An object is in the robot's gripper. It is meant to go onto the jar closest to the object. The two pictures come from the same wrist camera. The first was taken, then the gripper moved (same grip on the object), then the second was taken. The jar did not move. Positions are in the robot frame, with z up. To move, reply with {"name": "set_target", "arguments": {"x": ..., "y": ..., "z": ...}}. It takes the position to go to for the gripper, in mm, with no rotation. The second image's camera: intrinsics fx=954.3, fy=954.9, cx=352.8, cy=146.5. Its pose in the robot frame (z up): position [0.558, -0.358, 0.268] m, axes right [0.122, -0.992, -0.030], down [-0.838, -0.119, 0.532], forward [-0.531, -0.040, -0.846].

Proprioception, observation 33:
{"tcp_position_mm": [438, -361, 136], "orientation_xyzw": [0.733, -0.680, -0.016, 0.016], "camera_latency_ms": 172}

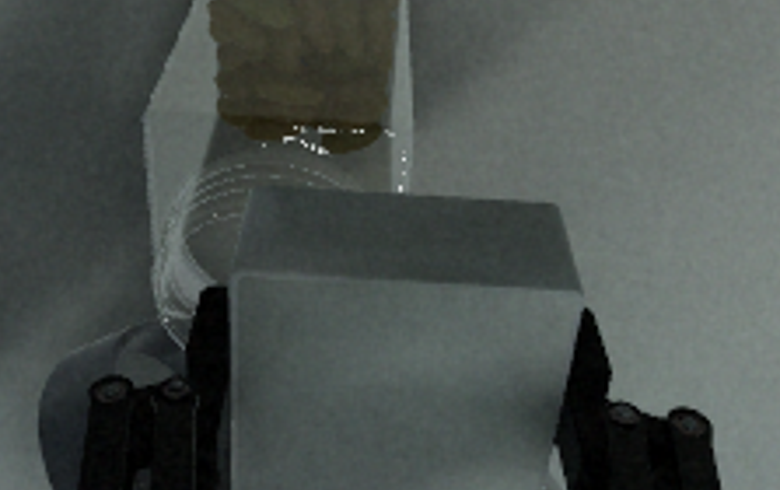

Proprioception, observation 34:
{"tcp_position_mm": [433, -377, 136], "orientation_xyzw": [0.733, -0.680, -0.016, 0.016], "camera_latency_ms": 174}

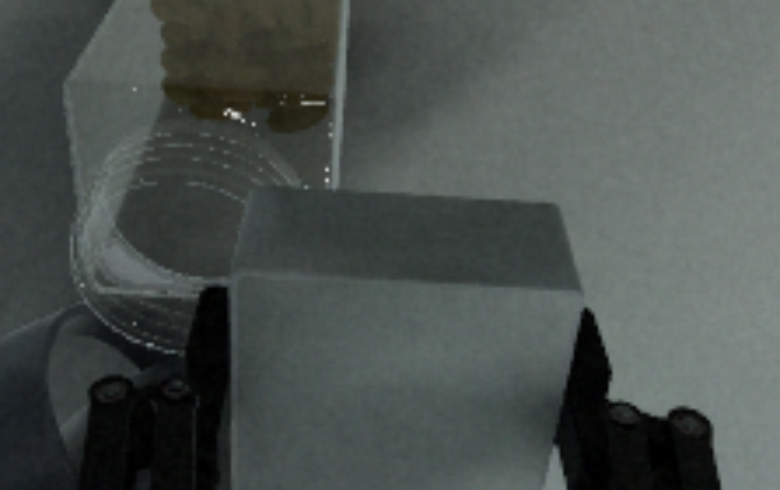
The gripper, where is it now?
[433, -377, 136]
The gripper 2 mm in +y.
{"name": "set_target", "arguments": {"x": 433, "y": -375, "z": 136}}
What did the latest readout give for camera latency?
174 ms
